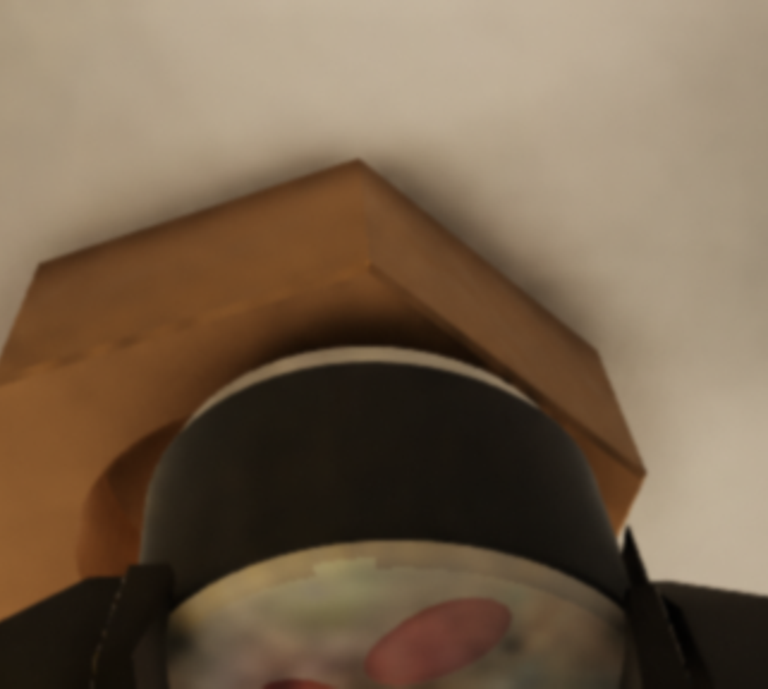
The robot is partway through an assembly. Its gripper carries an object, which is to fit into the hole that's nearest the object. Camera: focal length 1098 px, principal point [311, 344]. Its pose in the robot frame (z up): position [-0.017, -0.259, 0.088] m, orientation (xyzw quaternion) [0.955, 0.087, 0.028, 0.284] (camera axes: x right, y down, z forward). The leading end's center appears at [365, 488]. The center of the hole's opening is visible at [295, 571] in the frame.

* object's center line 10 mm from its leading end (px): [372, 585]
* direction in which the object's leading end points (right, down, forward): [-0.02, -0.60, 0.80]
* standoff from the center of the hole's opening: 1.6 mm
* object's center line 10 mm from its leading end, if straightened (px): [371, 579]
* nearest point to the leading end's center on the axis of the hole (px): [295, 584]
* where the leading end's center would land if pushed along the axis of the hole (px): [364, 475]
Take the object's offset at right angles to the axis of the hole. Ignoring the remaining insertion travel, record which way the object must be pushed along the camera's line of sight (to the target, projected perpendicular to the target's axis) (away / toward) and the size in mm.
Away, 10.5 mm
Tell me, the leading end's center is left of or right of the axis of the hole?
right
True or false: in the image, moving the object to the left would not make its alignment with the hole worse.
True
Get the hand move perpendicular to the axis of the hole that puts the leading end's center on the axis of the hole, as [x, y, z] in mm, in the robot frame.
[-3.6, -11.5, 0.0]
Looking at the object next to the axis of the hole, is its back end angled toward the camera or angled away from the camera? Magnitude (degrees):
4° away
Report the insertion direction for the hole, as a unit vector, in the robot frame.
[0.00, 0.00, -1.00]
